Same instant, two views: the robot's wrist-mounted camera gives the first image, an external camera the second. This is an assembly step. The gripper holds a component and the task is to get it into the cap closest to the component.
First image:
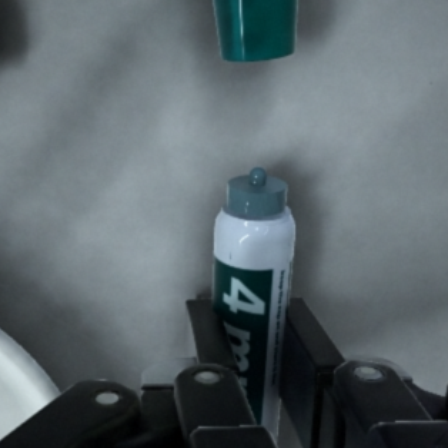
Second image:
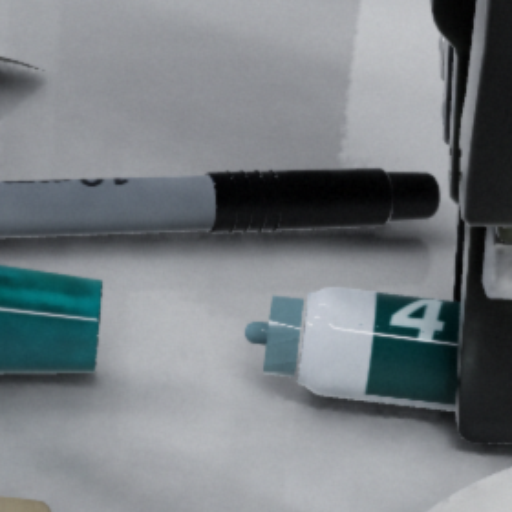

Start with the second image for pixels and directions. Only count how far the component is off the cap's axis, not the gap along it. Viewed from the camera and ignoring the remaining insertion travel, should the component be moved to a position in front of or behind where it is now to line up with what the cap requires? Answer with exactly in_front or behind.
behind
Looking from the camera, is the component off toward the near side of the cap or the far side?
Near side
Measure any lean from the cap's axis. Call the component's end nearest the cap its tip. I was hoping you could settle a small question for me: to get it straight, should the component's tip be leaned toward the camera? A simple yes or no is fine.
Yes
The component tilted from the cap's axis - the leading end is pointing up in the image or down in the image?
Up
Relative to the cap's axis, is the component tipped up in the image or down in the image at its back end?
Down
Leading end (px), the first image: (258, 167)
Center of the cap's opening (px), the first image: (257, 55)
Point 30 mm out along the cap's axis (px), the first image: (264, 195)
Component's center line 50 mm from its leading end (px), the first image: (245, 368)
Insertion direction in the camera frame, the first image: [-0.12, -0.92, -0.38]
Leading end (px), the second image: (244, 331)
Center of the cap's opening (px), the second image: (98, 326)
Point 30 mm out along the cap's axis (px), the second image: (287, 339)
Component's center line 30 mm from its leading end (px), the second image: (431, 353)
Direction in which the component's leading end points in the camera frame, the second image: [-0.99, -0.12, -0.02]
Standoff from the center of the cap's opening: 23.0 mm
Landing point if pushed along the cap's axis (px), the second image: (99, 321)
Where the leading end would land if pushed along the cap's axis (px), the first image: (253, 56)
